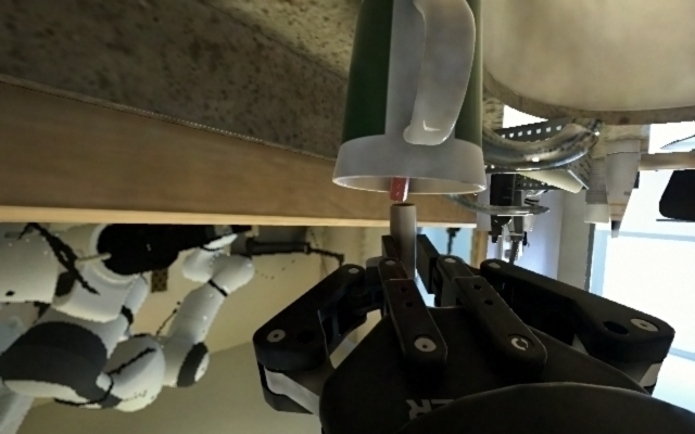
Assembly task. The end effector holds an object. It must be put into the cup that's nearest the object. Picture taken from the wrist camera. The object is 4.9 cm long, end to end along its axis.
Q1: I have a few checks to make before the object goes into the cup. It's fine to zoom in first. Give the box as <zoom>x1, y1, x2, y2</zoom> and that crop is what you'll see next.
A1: <zoom>280, 70, 560, 350</zoom>
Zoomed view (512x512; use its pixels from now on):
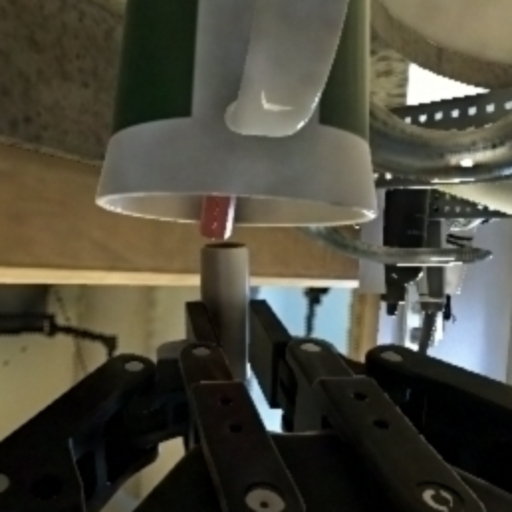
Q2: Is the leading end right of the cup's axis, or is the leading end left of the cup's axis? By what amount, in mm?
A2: Left, 0.2 mm
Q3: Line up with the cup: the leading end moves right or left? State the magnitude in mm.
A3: Right, 0.2 mm
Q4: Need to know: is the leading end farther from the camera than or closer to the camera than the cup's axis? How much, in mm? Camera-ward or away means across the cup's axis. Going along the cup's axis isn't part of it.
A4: Hard to tell from this view: probably between 4.0 mm closer and 22.0 mm farther. A closer look or another angle would help.
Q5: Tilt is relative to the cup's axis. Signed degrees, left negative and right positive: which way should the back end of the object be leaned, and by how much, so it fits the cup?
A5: -4.4°
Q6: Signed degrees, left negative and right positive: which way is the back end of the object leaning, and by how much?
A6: +4.4°
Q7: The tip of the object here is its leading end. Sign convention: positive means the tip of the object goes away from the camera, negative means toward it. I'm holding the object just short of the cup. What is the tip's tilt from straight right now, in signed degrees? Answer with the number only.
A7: -9.7
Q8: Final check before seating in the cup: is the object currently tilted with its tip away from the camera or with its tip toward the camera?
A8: It is tilted with its tip 9.7° toward the camera.
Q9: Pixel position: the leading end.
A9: [224, 245]
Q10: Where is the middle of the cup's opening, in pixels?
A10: [227, 212]
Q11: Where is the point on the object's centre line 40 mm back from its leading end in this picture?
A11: [225, 354]
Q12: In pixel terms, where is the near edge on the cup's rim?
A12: [228, 194]
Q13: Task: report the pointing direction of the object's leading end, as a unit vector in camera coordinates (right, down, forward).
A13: [-0.05, -0.98, -0.17]
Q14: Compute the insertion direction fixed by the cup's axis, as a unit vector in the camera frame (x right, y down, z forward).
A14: [0.07, -1.00, -0.02]
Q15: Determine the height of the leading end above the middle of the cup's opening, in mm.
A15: 11.4 mm
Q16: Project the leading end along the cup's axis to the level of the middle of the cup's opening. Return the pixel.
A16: [226, 212]
